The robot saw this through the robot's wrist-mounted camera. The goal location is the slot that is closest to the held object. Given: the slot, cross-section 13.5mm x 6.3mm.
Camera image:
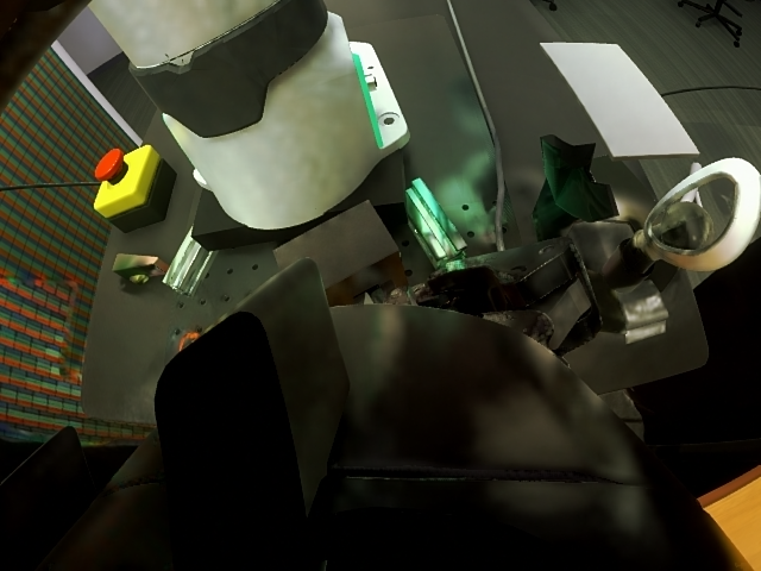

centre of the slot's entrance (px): [366, 293]
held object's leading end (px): [376, 290]
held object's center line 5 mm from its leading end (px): [380, 298]
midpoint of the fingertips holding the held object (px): [384, 304]
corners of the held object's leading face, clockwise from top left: [366, 294], [384, 284], [385, 286], [367, 295]
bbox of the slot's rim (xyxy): [353, 284, 379, 301]
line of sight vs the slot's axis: 65 degrees
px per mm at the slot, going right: 1.9
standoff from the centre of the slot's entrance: 2.5 mm
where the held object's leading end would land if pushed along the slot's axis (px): [374, 286]
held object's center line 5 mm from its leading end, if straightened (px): [380, 298]
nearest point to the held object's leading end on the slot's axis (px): [368, 297]
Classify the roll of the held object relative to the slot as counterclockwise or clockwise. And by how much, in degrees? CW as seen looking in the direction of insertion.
1 degree counterclockwise
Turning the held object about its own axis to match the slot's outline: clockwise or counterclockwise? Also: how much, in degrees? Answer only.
1 degree clockwise
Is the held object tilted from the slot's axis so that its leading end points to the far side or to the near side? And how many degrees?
11 degrees to the near side
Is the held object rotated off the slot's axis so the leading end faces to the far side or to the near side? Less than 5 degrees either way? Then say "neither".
near side
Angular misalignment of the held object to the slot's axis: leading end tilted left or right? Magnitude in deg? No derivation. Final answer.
0 degrees
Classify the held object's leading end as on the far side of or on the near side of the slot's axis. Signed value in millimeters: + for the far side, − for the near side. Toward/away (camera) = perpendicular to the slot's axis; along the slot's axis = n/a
-3.1
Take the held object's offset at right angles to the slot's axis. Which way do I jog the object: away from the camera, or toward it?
away
